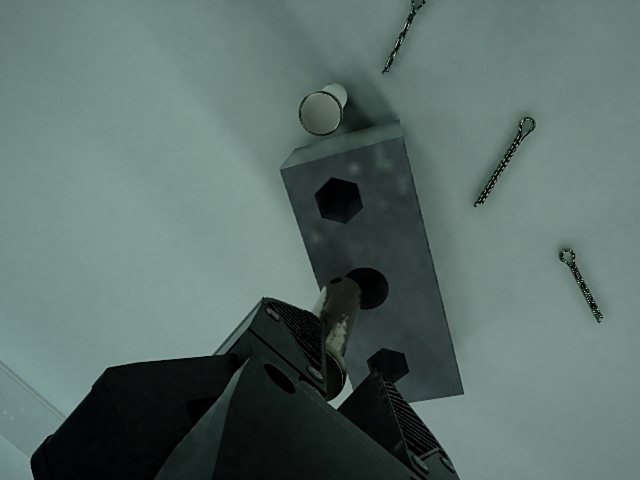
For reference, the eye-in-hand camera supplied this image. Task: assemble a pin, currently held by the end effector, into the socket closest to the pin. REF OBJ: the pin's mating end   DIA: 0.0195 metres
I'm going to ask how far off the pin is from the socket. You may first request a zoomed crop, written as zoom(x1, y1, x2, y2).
zoom(280, 200, 450, 370)
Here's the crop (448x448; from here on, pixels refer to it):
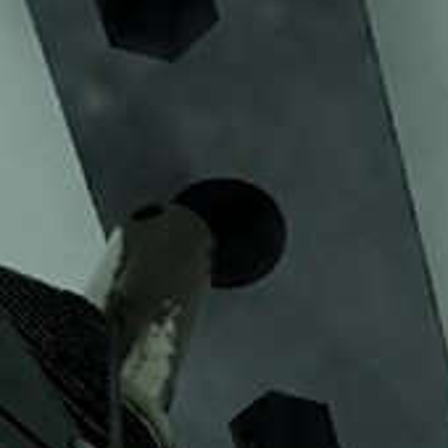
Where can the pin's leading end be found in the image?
[164, 249]
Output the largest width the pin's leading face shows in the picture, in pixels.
108
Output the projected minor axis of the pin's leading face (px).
95
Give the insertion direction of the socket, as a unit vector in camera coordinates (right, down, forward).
[0.12, -0.38, 0.92]
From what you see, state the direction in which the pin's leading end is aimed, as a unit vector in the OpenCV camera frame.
[0.23, -0.34, 0.91]
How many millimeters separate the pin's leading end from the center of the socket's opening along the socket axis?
14.4 mm
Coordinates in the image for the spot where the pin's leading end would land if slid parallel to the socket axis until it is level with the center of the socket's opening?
[170, 213]
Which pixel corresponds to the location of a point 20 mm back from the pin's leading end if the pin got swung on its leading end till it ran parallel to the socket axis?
[156, 307]
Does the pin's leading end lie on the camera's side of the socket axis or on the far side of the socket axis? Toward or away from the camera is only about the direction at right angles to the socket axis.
camera's side
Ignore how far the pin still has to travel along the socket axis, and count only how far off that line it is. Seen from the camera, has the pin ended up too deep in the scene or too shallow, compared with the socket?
Too shallow
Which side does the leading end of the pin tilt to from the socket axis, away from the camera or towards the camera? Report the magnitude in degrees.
1° away
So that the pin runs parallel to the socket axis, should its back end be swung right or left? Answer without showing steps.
right
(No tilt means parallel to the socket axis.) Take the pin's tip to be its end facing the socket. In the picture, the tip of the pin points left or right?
right
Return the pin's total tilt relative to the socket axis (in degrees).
7
